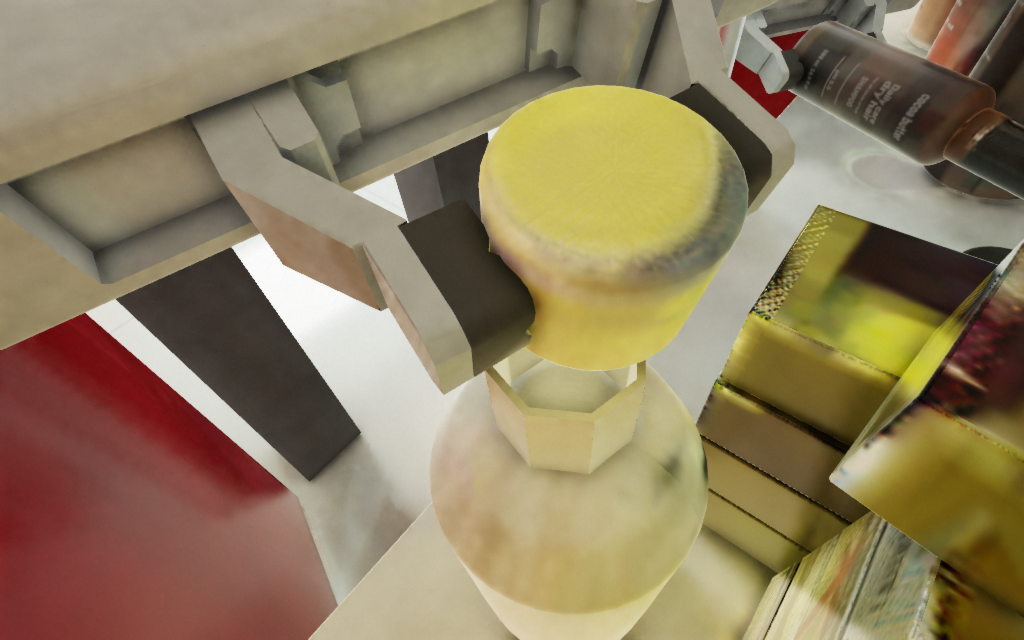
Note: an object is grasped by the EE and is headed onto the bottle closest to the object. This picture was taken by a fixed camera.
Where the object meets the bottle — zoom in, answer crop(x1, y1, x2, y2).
crop(290, 0, 820, 530)
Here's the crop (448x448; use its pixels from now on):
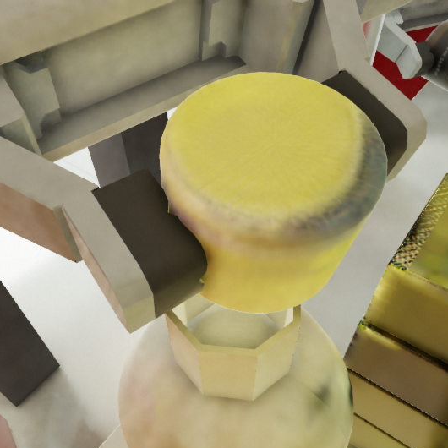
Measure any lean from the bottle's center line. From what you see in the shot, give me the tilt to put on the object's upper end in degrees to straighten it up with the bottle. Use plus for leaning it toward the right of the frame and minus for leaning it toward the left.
-6°
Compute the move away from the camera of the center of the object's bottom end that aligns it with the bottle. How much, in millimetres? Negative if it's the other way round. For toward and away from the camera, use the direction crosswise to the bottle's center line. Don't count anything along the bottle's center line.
-8
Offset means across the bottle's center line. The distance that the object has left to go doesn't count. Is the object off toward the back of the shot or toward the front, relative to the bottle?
Toward the back
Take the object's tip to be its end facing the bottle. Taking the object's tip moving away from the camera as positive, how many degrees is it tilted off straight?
10°
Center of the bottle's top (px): x=233, y=294
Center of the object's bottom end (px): x=251, y=236
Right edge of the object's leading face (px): x=338, y=242
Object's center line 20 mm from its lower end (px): x=268, y=167
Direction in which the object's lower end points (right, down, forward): [0.00, 0.47, 0.89]
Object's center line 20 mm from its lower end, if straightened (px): x=256, y=151
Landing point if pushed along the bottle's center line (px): x=250, y=261
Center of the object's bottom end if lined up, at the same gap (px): x=233, y=269
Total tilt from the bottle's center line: 11°
